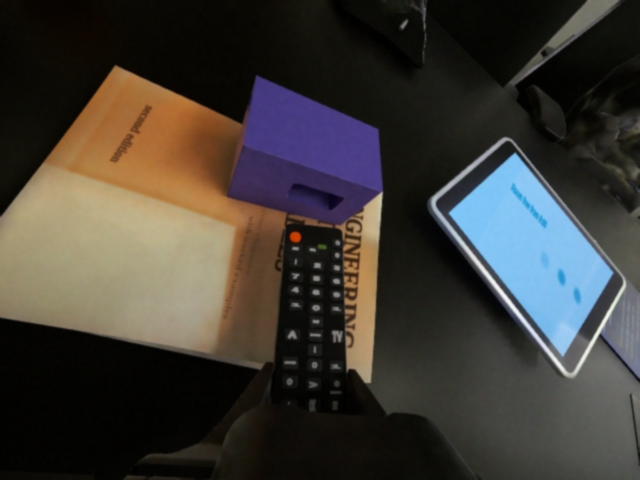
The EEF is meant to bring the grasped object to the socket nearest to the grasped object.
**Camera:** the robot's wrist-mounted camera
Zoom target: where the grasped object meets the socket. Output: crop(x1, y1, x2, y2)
crop(200, 110, 540, 450)
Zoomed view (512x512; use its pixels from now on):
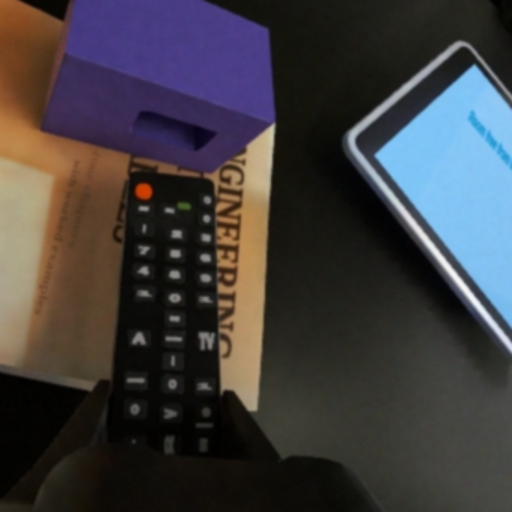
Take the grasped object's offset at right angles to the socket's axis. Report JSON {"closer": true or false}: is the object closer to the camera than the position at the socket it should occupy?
{"closer": true}
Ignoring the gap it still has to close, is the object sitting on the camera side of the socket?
Yes
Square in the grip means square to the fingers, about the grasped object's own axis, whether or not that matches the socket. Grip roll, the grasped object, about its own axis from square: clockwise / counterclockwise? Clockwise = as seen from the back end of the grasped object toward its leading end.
clockwise
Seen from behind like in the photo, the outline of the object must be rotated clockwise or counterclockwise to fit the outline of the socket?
clockwise
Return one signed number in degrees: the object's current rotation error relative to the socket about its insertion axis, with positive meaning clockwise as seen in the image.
-12
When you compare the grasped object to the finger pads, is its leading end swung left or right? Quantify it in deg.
left, 4°
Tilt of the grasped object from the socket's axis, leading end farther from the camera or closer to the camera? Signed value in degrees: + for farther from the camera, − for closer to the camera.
-4
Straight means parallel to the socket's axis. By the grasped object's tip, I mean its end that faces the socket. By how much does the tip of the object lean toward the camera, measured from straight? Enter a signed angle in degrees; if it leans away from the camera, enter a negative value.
4°
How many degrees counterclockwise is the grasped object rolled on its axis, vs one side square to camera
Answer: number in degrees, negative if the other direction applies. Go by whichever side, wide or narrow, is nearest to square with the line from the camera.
-12
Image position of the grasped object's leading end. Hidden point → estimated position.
(169, 181)
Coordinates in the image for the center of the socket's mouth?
(172, 132)
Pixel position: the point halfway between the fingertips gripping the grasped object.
(160, 394)
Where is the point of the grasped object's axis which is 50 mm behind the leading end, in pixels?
(165, 291)
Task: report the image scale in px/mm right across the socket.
2.0
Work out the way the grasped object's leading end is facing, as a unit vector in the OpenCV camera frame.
[0.02, -0.94, 0.35]
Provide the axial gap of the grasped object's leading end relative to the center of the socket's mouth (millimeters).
29 mm
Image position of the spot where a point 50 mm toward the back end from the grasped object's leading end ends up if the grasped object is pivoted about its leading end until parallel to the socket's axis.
(164, 289)
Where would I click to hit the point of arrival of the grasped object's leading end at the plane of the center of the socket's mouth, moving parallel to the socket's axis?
(172, 128)
